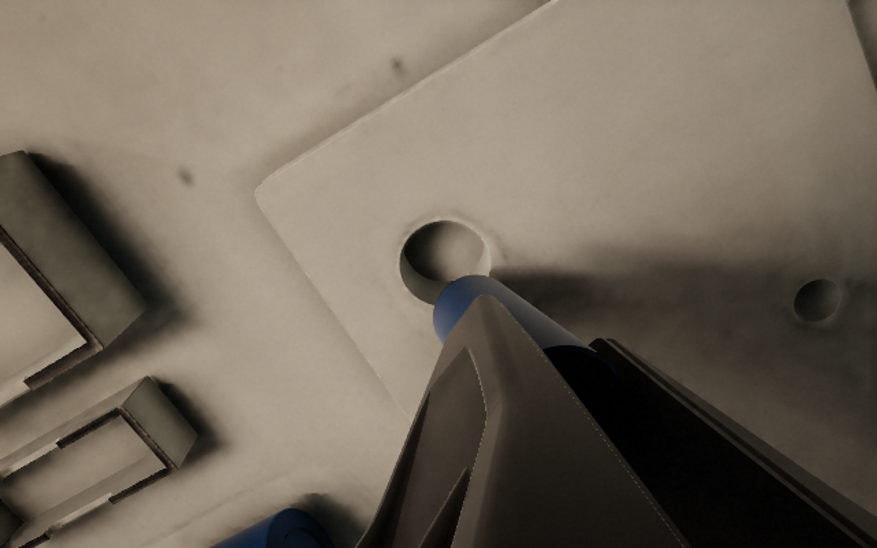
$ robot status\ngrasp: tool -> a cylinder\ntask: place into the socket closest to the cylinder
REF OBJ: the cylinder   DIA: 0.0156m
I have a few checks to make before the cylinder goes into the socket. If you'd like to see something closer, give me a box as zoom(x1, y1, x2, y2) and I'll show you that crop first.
zoom(370, 180, 630, 440)
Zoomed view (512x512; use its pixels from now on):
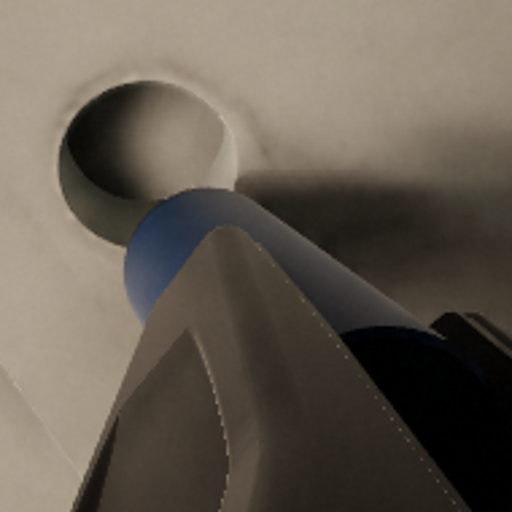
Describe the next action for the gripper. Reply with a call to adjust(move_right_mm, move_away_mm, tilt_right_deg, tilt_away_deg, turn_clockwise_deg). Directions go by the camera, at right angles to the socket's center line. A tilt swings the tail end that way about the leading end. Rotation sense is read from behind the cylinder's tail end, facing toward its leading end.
adjust(-4.3, -8.1, -9, 10, 0)
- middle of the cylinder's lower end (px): [204, 268]
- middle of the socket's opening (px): [147, 167]
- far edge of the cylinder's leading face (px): [216, 347]
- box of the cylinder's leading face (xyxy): [122, 186, 285, 348]
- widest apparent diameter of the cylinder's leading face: 166 px
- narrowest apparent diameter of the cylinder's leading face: 158 px
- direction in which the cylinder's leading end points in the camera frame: [-0.14, -0.16, 0.98]
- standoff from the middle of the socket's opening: 7.3 mm
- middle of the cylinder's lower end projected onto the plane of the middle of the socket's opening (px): [200, 238]
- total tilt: 13°
